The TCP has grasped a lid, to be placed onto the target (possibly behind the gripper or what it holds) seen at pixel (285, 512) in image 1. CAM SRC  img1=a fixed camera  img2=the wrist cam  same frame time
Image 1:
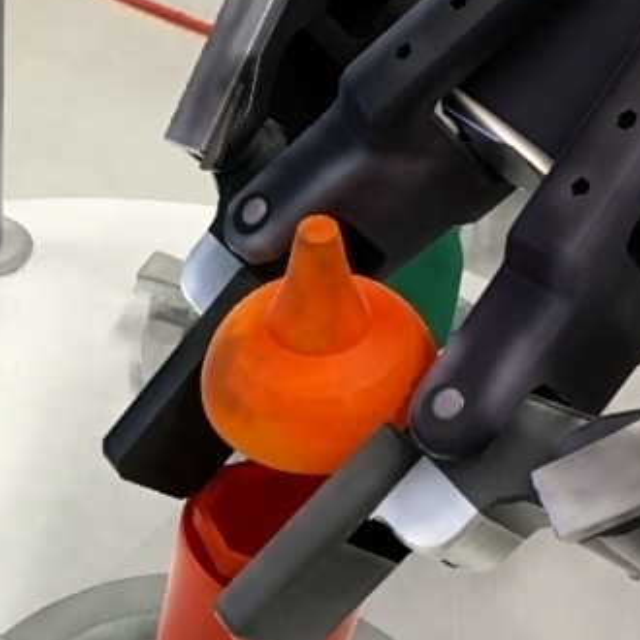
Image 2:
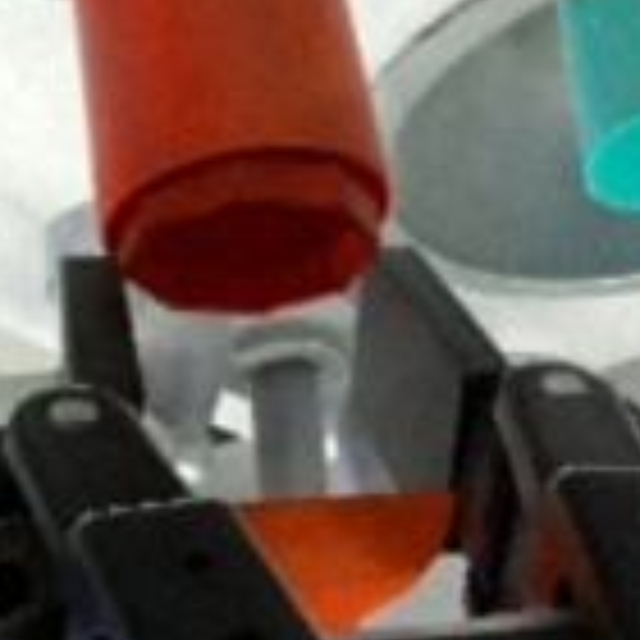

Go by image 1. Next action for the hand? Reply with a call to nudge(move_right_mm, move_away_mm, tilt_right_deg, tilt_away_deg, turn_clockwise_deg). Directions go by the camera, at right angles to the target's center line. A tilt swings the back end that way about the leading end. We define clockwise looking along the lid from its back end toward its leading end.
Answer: nudge(-1.0, 1.5, 11, 11, 0)
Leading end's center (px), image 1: (320, 382)
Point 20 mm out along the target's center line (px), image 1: (305, 418)
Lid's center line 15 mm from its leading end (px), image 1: (316, 306)
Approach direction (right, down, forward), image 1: [-0.11, 0.71, 0.70]
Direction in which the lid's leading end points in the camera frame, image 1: [0.12, 0.59, 0.80]
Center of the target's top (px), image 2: (250, 260)
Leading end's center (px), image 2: (284, 501)
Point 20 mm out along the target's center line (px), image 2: (263, 426)
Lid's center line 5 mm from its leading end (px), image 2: (285, 549)
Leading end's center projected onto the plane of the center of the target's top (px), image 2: (266, 261)
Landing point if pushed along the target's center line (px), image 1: (290, 520)
